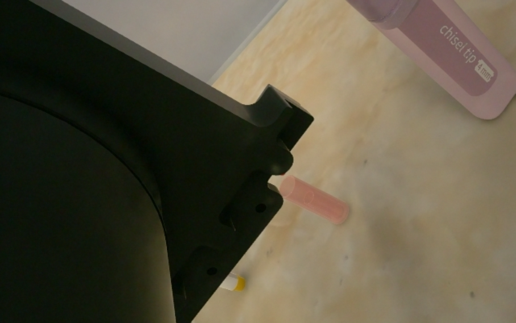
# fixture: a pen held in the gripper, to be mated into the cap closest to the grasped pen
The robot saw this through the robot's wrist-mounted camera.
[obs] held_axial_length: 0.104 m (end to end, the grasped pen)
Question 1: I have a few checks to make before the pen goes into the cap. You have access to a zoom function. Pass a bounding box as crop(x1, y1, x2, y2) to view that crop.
crop(240, 130, 340, 230)
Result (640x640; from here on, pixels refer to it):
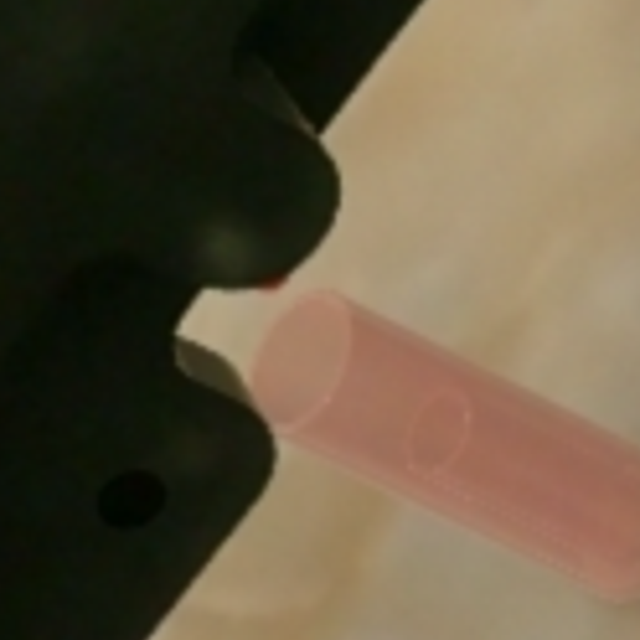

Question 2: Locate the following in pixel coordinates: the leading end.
[285, 281]

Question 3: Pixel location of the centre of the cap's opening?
[297, 361]

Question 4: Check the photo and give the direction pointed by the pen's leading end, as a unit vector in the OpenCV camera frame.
[0.78, 0.39, 0.49]

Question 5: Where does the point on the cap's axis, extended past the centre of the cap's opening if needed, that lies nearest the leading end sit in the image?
[246, 335]

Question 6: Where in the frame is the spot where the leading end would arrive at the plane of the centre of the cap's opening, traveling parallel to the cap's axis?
[337, 308]

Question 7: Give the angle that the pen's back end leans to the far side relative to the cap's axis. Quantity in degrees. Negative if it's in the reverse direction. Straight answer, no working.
0.0

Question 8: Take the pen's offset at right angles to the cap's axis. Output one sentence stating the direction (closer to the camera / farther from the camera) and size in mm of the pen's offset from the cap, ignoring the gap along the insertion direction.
The pen is 1.6 mm closer to the camera.
